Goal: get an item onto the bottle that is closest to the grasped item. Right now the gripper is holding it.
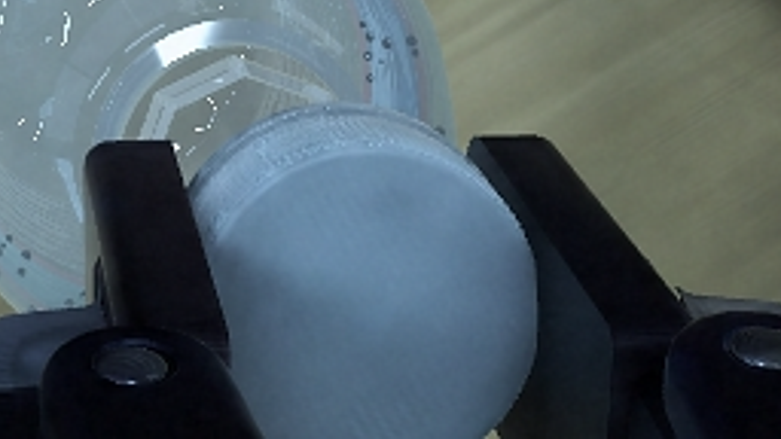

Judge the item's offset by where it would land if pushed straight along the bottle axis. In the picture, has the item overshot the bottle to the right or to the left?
It has overshot to the right.
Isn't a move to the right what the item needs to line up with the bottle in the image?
No
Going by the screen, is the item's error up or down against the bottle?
The error is down on the screen.
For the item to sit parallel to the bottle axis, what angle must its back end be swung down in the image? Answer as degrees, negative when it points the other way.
-4
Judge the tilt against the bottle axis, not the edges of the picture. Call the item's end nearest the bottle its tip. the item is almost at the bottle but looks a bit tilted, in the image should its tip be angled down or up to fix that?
its tip should be angled down.
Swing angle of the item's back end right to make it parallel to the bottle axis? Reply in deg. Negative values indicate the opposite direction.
0
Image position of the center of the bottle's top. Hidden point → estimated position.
[251, 178]
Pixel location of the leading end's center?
[335, 273]
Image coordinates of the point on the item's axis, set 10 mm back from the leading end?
[361, 308]
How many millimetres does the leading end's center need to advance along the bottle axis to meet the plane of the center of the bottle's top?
Can't tell exactly from nearly end-on: probably 31 to 51 mm. A side view would help.
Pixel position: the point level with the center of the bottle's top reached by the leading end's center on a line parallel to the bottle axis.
[266, 204]
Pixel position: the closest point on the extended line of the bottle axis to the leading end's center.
[316, 242]
